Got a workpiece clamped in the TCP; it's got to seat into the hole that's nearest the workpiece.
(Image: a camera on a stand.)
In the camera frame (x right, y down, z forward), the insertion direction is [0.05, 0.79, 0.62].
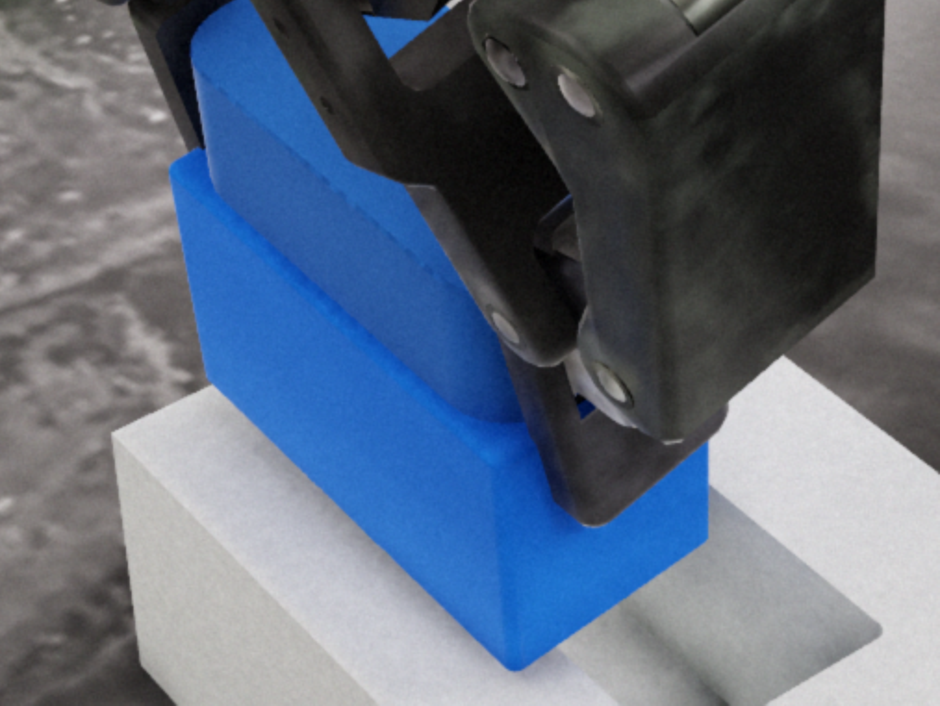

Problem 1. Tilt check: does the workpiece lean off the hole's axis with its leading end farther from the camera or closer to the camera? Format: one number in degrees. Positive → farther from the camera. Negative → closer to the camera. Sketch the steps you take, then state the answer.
Leading end at [448, 453]
30 mm back along its center line: [432, 289]
If it were straight, that would be at [442, 265]
The difference has a component of 22.0 px closer to the camera
At about 5.27 px/mm, that's 22.0 / 5.27 = 4.2 mm
Its tail end leans asin(4.2 / 30) = 8° that way, so its leading end points farther from the camera
So: 8
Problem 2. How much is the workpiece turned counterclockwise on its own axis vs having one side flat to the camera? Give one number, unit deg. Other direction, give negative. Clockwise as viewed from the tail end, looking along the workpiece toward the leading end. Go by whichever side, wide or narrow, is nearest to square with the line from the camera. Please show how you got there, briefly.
Across its leading end, its midline runs from [349, 518] to [545, 390]
Square to the camera, that would run from [323, 465] to [574, 441]
So it's rolled about 35° counterclockwise
So: 35
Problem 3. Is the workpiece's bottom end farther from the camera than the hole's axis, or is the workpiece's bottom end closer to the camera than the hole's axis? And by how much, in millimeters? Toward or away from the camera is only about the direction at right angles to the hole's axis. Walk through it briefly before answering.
Leading end at [448, 453], hole at [608, 539]
Gap along the axis ≈ 4.9 mm
Pushed straight in, it lands at [449, 482]
Its miss has a component of 58.5 px farther from the camera
Scale that way ≈ 5.51 px/mm
Offset = 58.5 / 5.51 = 10.6 mm
So: 10.6 mm farther
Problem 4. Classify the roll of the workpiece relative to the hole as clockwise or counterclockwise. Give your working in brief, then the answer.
Across its leading end, its midline runs from [349, 518] to [545, 390]
Matched to the hole, that would run from [346, 515] to [547, 392]
So it's rolled about 2° counterclockwise
So: Counterclockwise
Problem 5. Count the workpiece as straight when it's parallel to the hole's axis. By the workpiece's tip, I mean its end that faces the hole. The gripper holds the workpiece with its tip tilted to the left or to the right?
The tip is tilted to the right.
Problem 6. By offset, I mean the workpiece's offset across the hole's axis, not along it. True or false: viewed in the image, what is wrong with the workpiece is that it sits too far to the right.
False
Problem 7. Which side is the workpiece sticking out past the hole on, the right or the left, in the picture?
left
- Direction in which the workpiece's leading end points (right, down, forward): [0.09, 0.69, 0.72]
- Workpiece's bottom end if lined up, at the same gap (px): [609, 510]
